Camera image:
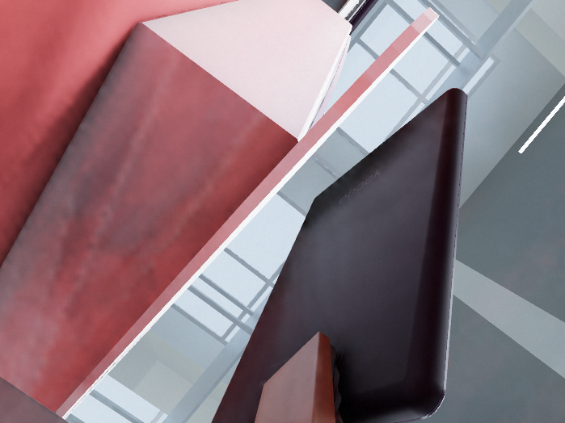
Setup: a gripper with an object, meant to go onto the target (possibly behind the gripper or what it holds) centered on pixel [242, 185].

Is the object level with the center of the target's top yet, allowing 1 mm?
No
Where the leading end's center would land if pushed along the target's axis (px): (250, 175)

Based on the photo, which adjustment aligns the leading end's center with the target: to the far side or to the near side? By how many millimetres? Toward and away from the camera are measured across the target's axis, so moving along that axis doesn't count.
Hard to tell from this view: probably between 14.0 mm to the near side and 9.0 mm to the far side. I'd look again from closer, or from another side.
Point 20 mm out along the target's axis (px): (281, 216)
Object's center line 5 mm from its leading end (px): (347, 252)
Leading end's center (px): (338, 246)
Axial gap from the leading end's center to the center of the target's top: 48.5 mm
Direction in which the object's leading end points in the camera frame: [-0.77, -0.62, -0.16]

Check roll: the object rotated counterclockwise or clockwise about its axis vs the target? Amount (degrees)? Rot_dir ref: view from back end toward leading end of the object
15 degrees counterclockwise

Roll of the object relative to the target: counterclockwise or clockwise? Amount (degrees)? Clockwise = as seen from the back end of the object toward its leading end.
15 degrees counterclockwise
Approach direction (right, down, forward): [-0.77, -0.62, -0.15]

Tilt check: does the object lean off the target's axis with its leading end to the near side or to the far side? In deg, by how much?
1 degree to the near side
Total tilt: 1 degree
